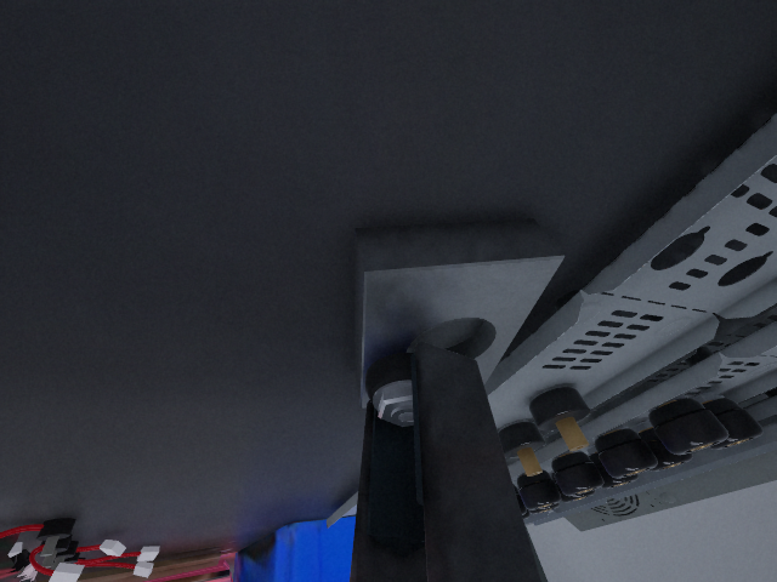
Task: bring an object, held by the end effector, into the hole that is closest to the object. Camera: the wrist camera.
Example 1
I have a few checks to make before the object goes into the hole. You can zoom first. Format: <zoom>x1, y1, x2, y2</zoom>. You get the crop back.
<zoom>250, 230, 560, 540</zoom>
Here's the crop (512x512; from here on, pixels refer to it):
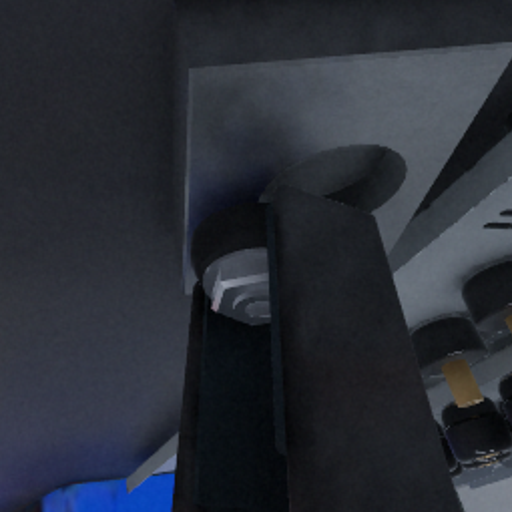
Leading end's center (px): (258, 243)
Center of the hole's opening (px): (332, 192)
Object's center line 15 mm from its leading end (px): (262, 309)
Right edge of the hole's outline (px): (407, 169)
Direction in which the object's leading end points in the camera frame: [-0.01, -0.67, 0.74]
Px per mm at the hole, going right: 4.6
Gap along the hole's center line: 0.4 cm
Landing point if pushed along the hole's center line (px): (253, 226)
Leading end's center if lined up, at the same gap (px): (339, 209)

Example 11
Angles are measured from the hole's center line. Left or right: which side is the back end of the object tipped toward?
Left

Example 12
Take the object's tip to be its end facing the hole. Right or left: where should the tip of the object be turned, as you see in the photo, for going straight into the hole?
left

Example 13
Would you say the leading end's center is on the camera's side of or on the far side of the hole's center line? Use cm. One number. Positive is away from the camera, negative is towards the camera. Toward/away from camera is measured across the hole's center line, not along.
0.4

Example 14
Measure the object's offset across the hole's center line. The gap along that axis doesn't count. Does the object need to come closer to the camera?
Yes.

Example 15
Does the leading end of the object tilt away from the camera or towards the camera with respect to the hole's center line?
Away
